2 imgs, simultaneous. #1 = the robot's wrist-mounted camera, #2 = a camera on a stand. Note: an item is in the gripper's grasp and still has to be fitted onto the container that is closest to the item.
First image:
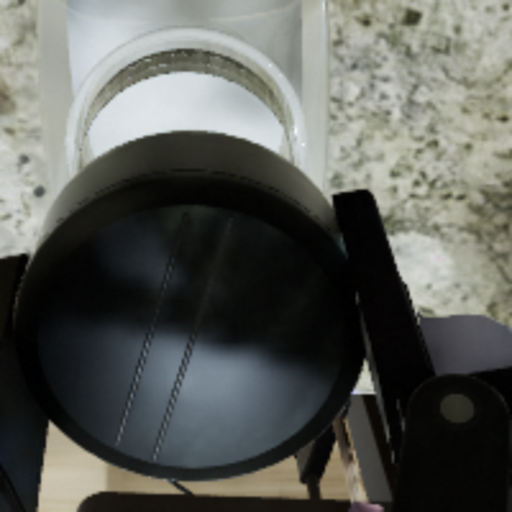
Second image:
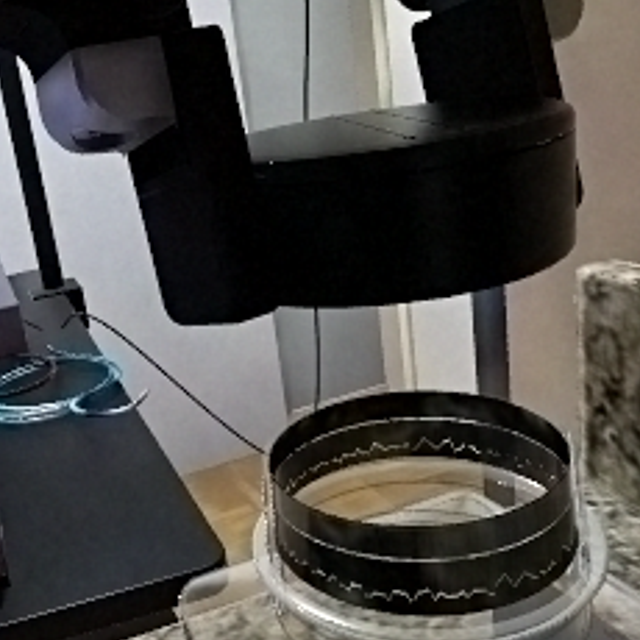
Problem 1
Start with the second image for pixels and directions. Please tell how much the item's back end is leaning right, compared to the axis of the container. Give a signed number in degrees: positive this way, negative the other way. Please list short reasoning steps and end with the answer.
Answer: Leading end at [376, 253]
10 mm back along its center line: [371, 189]
If it were straight, that would be at [370, 189]
The difference has a component of 1.1 px right
At about 6.91 px/mm, that's 1.1 / 6.91 = 0.2 mm
Its back end leans asin(0.2 / 10) = 1° that way, so its leading end points left
=> 1
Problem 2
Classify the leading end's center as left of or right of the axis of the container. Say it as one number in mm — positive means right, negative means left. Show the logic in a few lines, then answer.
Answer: Leading end at [376, 253], container at [410, 448]
Gap along the axis ≈ 32.6 mm
Pushed straight on, it lands at [394, 441]
Its miss has a component of 15.1 px left
Scale that way ≈ 6.38 px/mm
Offset = 15.1 / 6.38 = 2.4 mm
=> -2.4
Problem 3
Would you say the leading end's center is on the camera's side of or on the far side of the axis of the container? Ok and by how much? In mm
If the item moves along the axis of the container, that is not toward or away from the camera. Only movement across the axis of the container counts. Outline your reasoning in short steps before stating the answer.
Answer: The second image: leading end at [376, 253], container at [410, 448]
The first image: leading end at [191, 273], container at [186, 175]
Let g be the gap along the axis, d the offset away from the second image's camera, and s the offset to the right in the second image
s ≈ -2.4 mm
In the second image it looks 30.1 mm out along the axis: 0.89 g + 0.46 d = 30.1
In the first image it looks 17.0 mm out along the axis: 0.43 g + 0.78 d - 0.45 s = 17.0
Solving: g = 32.5 mm, d = 2.5 mm
=> 2.5 mm to the far side
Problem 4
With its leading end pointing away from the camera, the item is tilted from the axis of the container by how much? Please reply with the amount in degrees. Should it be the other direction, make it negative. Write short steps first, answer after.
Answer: If it were straight, the item would be seen about 75° from end-on
It's seen about 76° from end-on
Its back end leans 76 - 75 = 1° away from the camera, so its leading end points towards the camera
=> -1
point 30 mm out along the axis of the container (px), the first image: [186, 248]
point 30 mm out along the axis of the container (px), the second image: [394, 272]
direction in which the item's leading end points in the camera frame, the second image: [0.17, 0.94, 0.29]
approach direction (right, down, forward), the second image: [0.18, 0.94, 0.30]
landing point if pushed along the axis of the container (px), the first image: [189, 189]
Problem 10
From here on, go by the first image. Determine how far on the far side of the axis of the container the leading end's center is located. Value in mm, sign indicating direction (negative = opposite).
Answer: 3.5
